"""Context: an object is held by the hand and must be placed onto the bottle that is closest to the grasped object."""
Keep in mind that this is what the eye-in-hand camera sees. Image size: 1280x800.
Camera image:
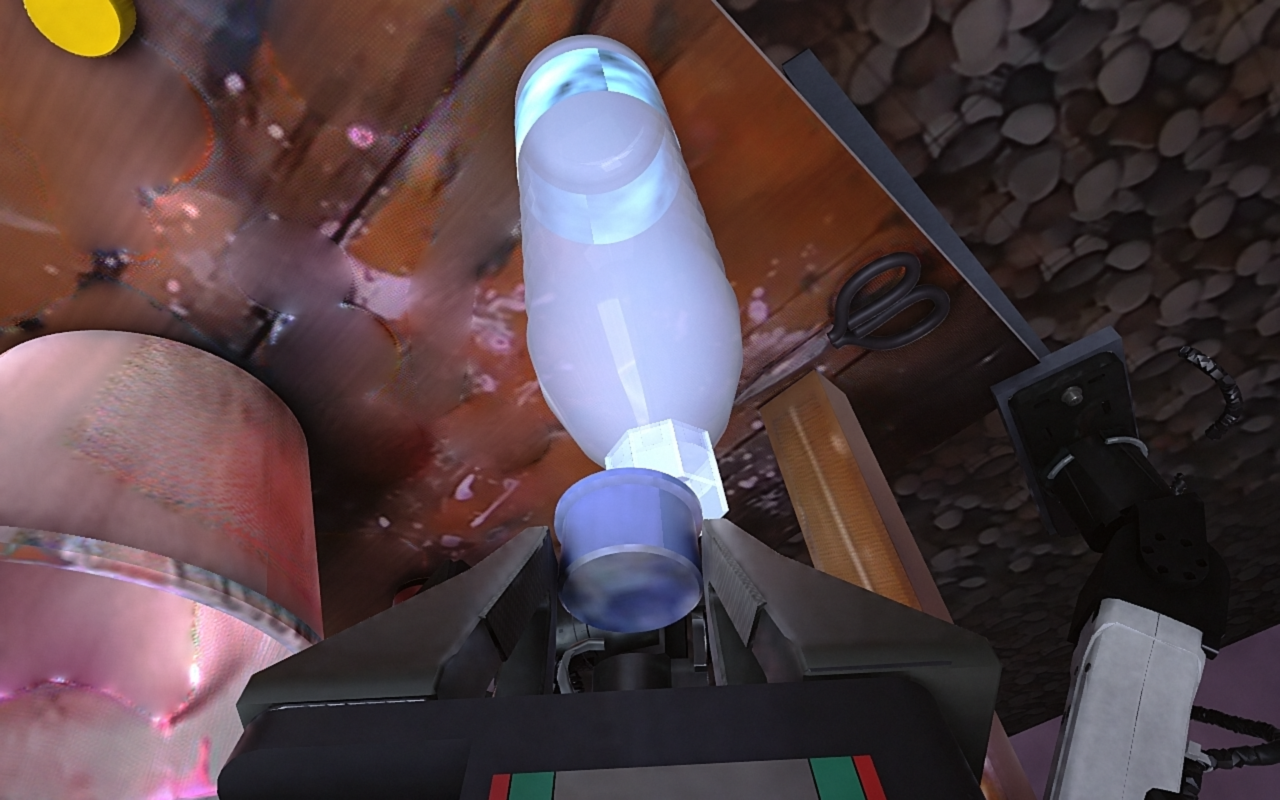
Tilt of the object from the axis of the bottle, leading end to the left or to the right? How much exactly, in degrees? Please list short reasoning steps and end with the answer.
Leading end at [628, 518]
20 mm back along its center line: [631, 594]
If it were straight, that would be at [641, 597]
The difference has a component of 9.3 px to the left
At about 4.89 px/mm, that's 9.3 / 4.89 = 1.9 mm
Its rear end leans asin(1.9 / 20) = 5° that way, so its leading end points to the right
Answer: 5 degrees right

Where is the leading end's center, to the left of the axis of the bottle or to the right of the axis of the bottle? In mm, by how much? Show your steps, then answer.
Leading end at [628, 518], bottle at [671, 510]
Gap along the axis ≈ 2.8 mm
Pushed straight on, it lands at [627, 508]
Its miss has a component of 42.9 px to the left
Scale that way ≈ 4.37 px/mm
Offset = 42.9 / 4.37 = 9.8 mm
Answer: 9.8 mm left

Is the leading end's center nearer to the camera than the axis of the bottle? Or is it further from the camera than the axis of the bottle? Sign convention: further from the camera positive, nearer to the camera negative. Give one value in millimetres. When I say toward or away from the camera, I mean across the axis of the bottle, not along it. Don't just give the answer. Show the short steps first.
Leading end at [628, 518], bottle at [671, 510]
Gap along the axis ≈ 2.8 mm
Pushed straight on, it lands at [627, 508]
Its miss has a component of 10.1 px nearer to the camera
Scale that way ≈ 2.62 px/mm
Offset = 10.1 / 2.62 = 3.9 mm
Answer: -3.9

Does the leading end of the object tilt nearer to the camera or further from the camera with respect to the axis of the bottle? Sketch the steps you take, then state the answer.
If it were straight, the object would be seen about 54° from end-on
It's seen about 50° from end-on
Its rear end leans 54 - 50 = 4° nearer to the camera, so its leading end points further from the camera
Answer: Further
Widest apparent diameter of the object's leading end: 147 px
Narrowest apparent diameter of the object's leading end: 96 px
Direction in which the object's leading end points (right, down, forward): [-0.03, -0.65, 0.76]
